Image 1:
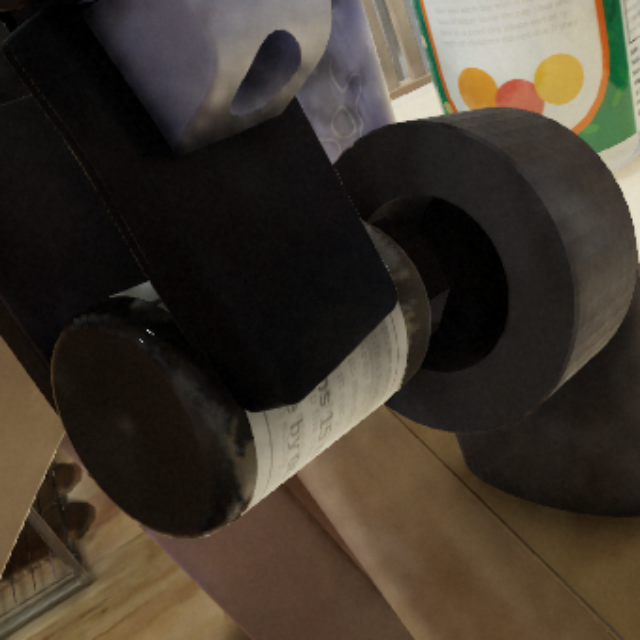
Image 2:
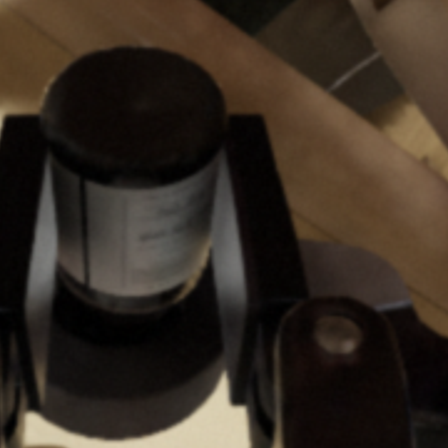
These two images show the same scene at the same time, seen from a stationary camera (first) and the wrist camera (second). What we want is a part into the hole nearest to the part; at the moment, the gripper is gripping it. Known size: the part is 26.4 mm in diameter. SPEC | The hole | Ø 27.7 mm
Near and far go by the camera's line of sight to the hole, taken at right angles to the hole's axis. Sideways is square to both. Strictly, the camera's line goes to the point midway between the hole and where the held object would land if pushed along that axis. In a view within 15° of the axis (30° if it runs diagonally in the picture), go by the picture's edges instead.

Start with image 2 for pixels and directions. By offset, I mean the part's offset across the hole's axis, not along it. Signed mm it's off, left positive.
-2.6 mm

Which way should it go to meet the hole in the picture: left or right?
Left

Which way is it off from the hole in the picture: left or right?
Right

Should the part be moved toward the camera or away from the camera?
away from the camera

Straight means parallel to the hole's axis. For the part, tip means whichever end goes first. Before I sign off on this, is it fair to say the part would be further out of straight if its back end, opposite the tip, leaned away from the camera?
Yes

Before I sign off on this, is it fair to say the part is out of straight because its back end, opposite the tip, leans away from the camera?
Yes
